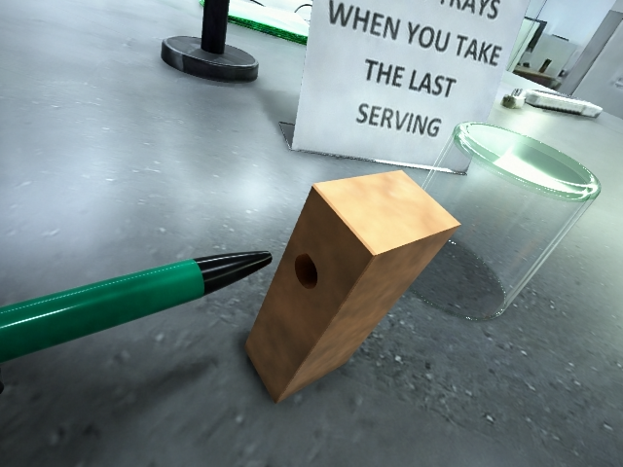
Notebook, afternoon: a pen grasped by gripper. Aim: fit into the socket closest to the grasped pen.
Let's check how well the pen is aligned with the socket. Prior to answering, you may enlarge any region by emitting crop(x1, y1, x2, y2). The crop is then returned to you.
crop(110, 170, 330, 390)
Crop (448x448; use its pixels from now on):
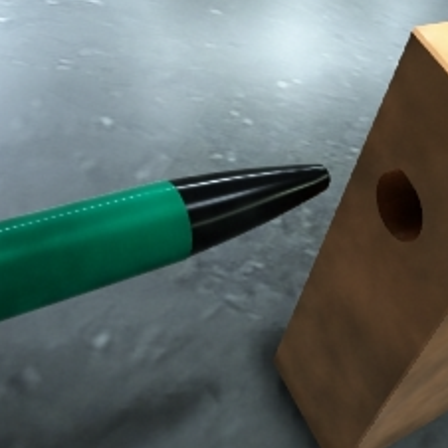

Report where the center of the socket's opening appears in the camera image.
[398, 204]

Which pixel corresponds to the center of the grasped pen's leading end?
[324, 176]

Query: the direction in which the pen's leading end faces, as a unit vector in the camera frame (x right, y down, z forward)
[0.74, -0.20, 0.64]

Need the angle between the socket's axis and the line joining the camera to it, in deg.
55

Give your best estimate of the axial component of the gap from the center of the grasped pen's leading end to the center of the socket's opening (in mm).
9.6

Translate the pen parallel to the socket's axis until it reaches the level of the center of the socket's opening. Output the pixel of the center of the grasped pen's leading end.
[378, 160]

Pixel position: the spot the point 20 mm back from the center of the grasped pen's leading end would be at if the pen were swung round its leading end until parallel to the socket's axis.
[187, 215]

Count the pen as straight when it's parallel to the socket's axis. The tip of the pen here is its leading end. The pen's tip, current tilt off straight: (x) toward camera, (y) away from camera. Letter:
y

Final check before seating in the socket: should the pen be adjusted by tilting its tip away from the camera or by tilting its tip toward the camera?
It should be adjusted by tilting its tip 3° toward the camera.

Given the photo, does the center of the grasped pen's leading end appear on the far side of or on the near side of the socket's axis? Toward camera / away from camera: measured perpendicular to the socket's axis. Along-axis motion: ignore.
far side

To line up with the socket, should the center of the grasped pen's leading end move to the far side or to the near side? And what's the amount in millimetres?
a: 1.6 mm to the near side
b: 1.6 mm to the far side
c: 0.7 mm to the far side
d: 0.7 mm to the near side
a

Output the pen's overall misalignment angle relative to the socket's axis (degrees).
3
